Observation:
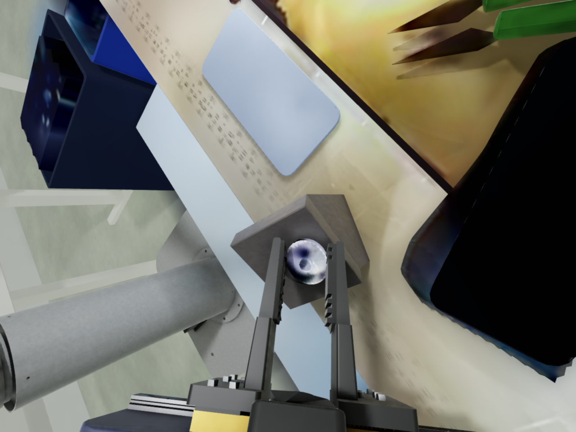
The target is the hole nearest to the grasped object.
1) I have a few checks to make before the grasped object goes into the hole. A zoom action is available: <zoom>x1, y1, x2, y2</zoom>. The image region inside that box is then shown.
<zoom>260, 210, 370, 320</zoom>
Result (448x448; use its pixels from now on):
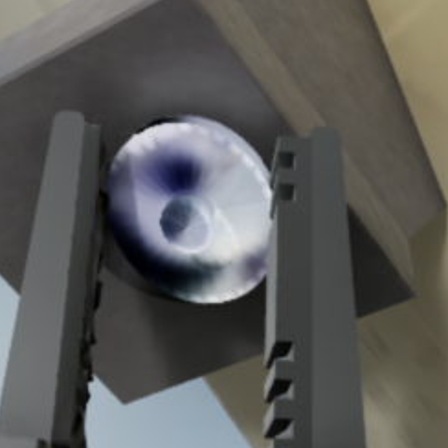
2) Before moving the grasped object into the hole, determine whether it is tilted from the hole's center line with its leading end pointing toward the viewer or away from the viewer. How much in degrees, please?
24 degrees away
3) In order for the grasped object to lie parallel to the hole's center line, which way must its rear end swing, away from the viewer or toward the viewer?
away
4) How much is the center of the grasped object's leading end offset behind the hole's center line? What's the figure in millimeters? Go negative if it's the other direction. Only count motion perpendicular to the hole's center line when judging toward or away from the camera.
-10.9
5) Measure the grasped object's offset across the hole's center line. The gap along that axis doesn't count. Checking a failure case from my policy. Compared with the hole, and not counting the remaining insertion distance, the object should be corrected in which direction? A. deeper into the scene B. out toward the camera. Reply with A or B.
A
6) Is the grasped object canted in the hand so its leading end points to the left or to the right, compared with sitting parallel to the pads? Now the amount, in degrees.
1 degree right
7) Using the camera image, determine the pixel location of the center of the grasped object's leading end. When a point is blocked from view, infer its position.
[196, 199]
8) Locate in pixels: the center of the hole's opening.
[169, 232]
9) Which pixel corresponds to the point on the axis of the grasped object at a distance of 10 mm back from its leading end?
[194, 222]
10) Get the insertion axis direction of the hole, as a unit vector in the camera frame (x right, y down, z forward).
[0.12, -0.52, 0.84]
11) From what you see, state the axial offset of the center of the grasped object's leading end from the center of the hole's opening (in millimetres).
4.8
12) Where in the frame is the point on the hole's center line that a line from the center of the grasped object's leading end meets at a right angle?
[166, 255]
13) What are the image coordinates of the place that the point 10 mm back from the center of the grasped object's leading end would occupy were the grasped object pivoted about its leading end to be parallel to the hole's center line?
[192, 251]
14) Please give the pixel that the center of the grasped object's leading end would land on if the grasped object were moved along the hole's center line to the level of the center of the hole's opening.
[198, 176]
